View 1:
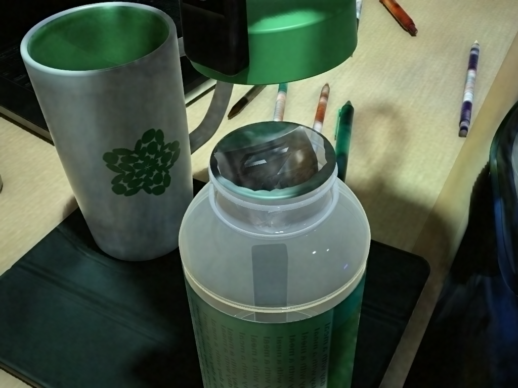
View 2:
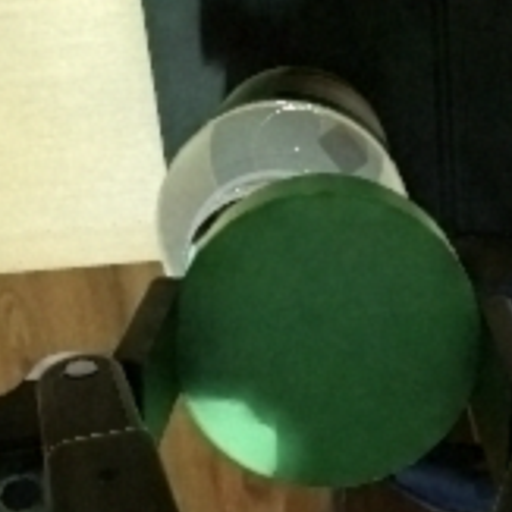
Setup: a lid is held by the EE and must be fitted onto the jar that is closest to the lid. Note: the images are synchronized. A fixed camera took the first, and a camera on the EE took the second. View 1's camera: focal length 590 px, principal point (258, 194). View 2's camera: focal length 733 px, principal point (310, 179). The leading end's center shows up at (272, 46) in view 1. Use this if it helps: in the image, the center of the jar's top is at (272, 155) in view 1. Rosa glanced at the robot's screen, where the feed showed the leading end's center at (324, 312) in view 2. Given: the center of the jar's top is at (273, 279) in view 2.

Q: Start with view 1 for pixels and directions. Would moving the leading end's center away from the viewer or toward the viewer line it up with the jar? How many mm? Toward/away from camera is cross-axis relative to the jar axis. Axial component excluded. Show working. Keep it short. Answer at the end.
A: View 1: leading end at (272, 46), jar at (272, 155)
View 2: leading end at (324, 312), jar at (273, 279)
Let g be the gap along the axis, d the offset away from view 1's camera, and s the offset to the right in view 1
s ≈ 1.1 mm
In view 1 it looks 39.4 mm out along the axis: 0.79 g + 0.61 d = 39.4
In view 2 it looks 4.7 mm out along the axis: 0.39 g - 0.66 d + 0.64 s = 4.7
Solving: g = 37.5 mm, d = 16.1 mm
=> 16.1 mm toward

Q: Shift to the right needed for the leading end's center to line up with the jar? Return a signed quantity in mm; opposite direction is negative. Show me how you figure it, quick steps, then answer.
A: Leading end at (272, 46), jar at (272, 155)
Gap along the axis ≈ 37.3 mm
Pushed straight on, it lands at (274, 130)
Its miss has a component of 2.7 px to the right
Scale that way ≈ 2.55 px/mm
Offset = 2.7 / 2.55 = 1.1 mm
=> -1.1

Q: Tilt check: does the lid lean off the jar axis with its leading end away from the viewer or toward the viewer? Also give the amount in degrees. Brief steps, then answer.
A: If it were straight, the lid would be seen about 63° from end-on
It's seen about 66° from end-on
Its tail end leans 66 - 63 = 3° away from the viewer, so its leading end points toward the viewer
=> 3° toward

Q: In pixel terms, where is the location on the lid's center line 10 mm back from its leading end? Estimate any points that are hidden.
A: (270, 19)

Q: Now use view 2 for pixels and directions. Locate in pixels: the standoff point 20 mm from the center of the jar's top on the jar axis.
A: (266, 312)

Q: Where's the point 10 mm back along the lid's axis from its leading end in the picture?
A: (324, 329)

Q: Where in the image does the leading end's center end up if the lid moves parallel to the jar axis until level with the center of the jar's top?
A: (326, 251)
